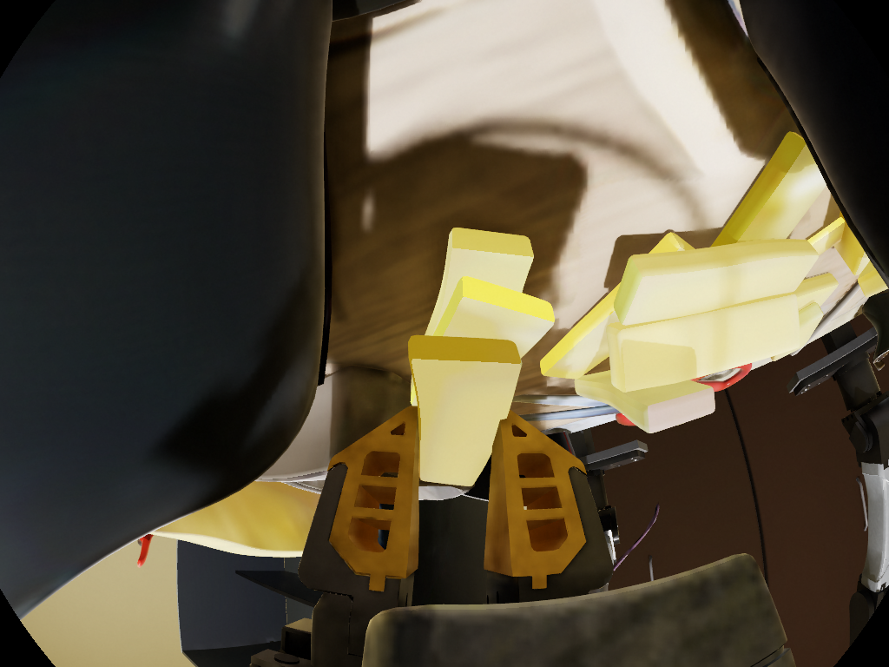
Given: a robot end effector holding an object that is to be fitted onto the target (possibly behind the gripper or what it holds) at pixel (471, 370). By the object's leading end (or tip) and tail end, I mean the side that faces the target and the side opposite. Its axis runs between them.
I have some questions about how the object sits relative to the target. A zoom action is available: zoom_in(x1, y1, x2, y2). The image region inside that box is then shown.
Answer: zoom_in(300, 220, 590, 510)
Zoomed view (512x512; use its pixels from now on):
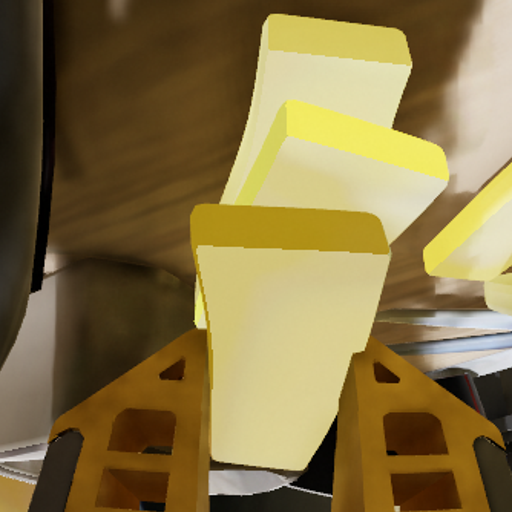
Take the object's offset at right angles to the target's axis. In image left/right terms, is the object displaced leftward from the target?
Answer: Yes
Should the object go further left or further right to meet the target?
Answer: right
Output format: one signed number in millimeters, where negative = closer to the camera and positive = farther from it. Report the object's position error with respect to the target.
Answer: 20.6
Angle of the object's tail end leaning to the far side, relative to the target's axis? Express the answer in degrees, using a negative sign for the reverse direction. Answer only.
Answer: -13
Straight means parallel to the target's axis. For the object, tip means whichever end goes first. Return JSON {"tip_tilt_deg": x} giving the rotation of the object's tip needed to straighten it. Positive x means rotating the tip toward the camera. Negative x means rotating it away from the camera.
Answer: {"tip_tilt_deg": 13}
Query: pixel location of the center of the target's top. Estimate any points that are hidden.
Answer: (302,265)
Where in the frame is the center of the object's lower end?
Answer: (274,356)
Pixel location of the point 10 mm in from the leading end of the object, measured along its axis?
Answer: (274,397)
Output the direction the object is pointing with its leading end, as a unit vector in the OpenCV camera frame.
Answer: [0.01, -0.72, 0.70]
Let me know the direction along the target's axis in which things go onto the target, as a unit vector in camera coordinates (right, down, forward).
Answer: [-0.07, -0.85, 0.52]
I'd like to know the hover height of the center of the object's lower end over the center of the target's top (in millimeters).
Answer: 11.8 mm
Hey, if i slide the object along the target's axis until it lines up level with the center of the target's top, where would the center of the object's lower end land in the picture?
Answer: (269,307)
